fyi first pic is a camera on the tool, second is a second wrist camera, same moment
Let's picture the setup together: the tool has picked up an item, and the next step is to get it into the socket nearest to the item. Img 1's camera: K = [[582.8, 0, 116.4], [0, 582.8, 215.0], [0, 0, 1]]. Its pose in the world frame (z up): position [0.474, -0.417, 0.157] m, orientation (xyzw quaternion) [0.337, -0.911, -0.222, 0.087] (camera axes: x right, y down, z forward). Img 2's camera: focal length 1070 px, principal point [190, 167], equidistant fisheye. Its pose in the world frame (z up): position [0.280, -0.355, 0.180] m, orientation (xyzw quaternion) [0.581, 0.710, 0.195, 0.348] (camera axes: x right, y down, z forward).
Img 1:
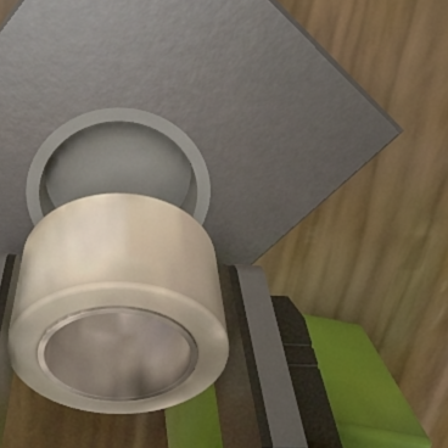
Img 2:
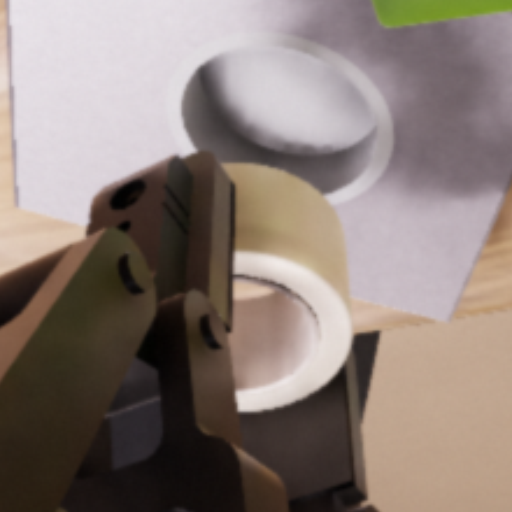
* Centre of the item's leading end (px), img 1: [119, 264]
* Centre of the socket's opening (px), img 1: [118, 197]
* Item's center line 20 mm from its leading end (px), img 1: [117, 344]
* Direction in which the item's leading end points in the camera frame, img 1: [0.01, -0.67, 0.74]
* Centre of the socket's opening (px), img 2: [277, 126]
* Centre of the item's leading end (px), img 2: [237, 247]
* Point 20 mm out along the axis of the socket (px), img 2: [255, 194]
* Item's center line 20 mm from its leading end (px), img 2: [235, 326]
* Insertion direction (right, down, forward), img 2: [0.27, -0.68, 0.68]
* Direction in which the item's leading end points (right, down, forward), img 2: [0.05, -0.61, 0.79]
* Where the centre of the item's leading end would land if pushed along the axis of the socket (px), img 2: [275, 127]
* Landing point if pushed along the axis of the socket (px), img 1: [117, 194]

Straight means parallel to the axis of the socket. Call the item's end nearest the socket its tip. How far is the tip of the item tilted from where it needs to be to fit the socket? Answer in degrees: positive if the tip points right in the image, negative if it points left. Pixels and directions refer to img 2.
-11°

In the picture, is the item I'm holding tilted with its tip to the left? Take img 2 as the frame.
Yes

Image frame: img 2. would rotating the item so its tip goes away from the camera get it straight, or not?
no

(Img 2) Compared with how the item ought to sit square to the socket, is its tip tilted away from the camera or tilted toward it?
Away from the camera

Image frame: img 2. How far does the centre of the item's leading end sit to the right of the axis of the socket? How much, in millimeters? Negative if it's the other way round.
0

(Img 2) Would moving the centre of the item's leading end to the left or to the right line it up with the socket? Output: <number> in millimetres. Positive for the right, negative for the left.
0

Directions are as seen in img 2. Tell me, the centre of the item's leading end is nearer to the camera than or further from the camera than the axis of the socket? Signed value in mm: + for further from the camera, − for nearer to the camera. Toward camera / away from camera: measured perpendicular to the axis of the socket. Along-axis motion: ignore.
1

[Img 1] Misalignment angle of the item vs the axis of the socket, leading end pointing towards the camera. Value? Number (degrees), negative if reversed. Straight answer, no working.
15
